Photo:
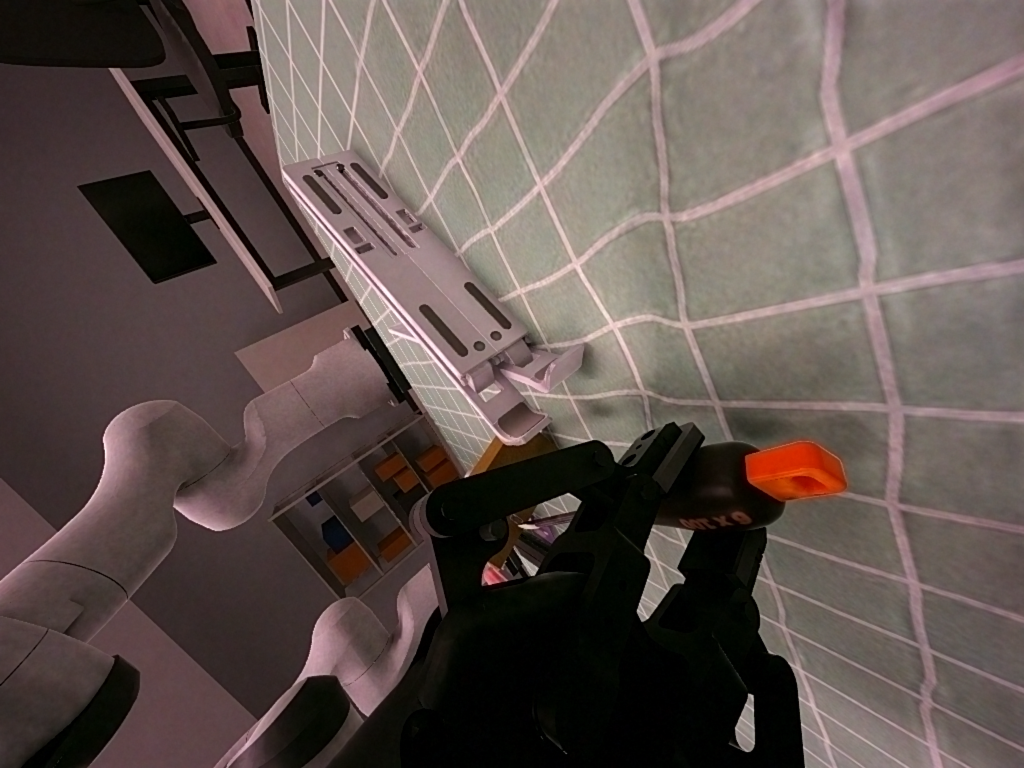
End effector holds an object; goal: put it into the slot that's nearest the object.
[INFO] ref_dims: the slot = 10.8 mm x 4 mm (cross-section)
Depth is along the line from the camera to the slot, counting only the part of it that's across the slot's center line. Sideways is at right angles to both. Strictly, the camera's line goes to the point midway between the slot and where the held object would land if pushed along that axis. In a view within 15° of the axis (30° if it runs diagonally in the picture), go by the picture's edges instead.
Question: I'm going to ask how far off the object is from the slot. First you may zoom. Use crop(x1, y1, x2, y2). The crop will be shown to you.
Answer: crop(490, 480, 590, 580)
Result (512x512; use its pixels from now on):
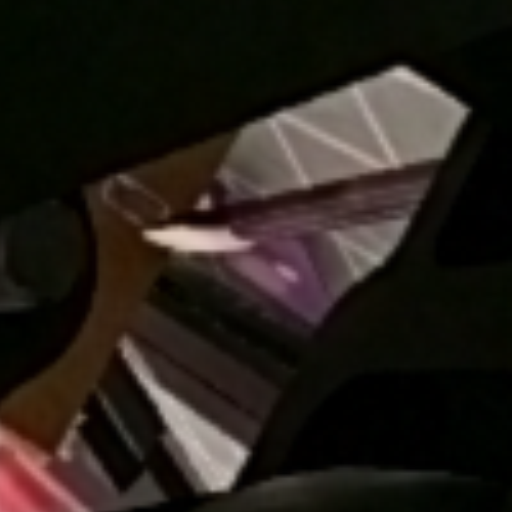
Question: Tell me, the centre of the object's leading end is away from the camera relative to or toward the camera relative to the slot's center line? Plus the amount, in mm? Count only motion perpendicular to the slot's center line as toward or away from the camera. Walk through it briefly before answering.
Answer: Leading end at x=162, y=240, slot at x=135, y=202
Gap along the axis ≈ 7.6 mm
Pushed straight in, it lands at x=136, y=224
Its miss has a component of 10.9 px away from the camera
Scale that way ≈ 5.55 px/mm
Offset = 10.9 / 5.55 = 2.0 mm
So: away, 2.0 mm
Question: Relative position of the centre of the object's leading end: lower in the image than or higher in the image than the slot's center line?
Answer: lower
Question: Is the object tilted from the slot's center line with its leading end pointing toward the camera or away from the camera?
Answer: away
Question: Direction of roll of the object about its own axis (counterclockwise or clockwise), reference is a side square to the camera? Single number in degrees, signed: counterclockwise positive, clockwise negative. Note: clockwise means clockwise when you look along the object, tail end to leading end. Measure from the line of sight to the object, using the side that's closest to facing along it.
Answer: -28
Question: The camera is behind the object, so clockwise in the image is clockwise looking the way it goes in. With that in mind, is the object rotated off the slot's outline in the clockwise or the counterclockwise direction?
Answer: It's rotated off in the counterclockwise direction.
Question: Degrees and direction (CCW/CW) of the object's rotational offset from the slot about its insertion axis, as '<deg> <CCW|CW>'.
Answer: 10 CCW
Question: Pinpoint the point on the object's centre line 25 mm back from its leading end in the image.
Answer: x=244, y=223
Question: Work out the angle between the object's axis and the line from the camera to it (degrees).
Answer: 27 deg
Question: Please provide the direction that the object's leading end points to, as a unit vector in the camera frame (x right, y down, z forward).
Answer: [-0.42, 0.42, 0.80]
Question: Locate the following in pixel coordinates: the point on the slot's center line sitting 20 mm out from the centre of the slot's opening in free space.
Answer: x=206, y=245
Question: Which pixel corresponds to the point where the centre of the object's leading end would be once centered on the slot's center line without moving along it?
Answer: x=161, y=218
